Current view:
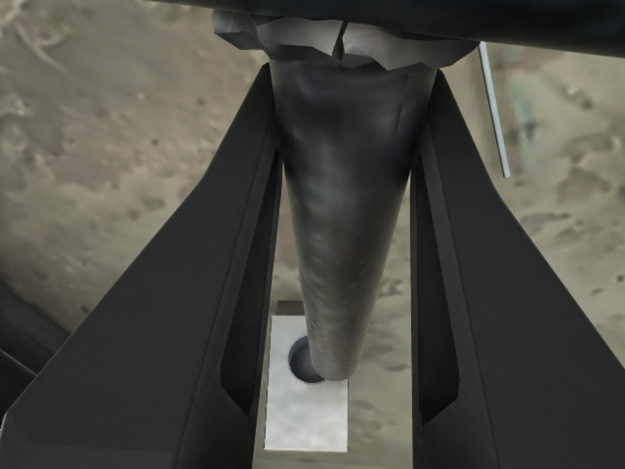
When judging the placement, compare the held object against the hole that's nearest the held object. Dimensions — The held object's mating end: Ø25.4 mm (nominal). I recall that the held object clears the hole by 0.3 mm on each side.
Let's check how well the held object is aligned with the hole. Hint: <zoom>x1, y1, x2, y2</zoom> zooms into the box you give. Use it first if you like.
<zoom>270, 260, 420, 410</zoom>
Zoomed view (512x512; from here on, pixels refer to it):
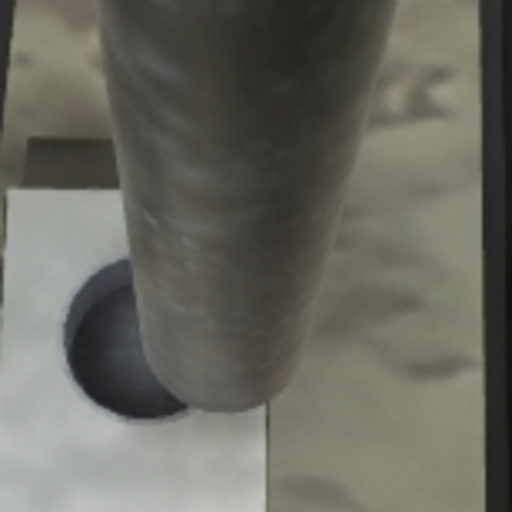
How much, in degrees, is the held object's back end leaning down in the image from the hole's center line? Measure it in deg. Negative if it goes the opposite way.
1.0
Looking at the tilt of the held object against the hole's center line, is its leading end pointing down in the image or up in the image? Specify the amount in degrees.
1.0° up
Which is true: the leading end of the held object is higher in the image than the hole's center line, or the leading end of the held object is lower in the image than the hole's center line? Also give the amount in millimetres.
1.8 mm lower
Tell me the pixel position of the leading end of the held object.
[224, 330]
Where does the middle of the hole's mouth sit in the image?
[145, 336]
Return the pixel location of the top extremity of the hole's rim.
[145, 255]
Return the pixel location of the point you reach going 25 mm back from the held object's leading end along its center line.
[227, 298]
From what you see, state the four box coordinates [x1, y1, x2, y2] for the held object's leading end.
[141, 248, 307, 413]
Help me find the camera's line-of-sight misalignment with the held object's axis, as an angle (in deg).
10.2
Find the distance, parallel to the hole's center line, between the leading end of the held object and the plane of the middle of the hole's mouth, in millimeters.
Unclear from nearly end-on: probably 0 to 29 mm. A side view would settle it.
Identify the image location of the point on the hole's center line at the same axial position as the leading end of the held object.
[143, 318]
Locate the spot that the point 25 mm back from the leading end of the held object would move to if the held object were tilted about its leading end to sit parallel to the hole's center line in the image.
[226, 295]
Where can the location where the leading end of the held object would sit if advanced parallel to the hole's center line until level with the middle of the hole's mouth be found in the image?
[223, 347]
